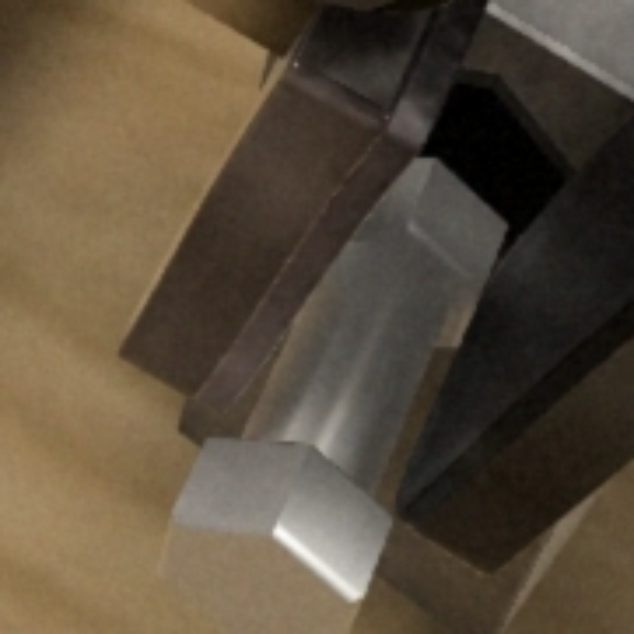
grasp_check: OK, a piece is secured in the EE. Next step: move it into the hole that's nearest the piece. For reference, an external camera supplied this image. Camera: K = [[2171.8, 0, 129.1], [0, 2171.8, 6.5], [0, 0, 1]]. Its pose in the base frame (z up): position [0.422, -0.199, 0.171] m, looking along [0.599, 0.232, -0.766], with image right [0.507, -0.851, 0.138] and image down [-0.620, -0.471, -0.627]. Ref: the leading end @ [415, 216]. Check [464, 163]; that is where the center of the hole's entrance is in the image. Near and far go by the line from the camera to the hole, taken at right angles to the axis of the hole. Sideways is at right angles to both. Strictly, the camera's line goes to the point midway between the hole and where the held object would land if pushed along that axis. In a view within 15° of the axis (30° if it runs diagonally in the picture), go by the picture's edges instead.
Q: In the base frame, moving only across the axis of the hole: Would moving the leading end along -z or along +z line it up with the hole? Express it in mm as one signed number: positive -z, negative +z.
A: -2.5
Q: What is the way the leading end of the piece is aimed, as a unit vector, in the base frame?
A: [0.99, 0.12, -0.07]
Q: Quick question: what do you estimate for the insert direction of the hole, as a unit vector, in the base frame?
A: [0.99, -0.12, 0.00]
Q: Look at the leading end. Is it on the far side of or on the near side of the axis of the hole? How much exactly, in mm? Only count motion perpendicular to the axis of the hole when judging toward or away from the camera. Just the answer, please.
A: 2.6 mm to the far side
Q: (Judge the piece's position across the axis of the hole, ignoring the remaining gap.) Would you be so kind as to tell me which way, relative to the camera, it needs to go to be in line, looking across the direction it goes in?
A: Toward the camera
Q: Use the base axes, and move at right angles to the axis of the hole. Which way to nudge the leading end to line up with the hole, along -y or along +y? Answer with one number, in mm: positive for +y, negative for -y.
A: -0.6
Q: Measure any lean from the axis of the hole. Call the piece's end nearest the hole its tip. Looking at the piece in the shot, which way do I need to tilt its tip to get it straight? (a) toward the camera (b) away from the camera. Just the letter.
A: a
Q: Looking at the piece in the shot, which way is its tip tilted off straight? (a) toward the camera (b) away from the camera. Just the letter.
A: b
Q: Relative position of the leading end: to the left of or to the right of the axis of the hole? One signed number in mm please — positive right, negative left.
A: -0.2
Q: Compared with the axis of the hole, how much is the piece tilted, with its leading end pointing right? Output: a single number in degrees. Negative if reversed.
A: -13
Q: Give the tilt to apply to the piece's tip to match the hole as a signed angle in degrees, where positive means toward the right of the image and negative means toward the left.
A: +13°
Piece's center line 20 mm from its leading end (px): [317, 443]
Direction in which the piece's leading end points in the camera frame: [0.39, -0.63, 0.67]
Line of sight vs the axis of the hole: 52°
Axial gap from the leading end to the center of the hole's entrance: 4.2 mm
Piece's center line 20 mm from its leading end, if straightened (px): [245, 414]
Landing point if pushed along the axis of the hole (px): [448, 179]
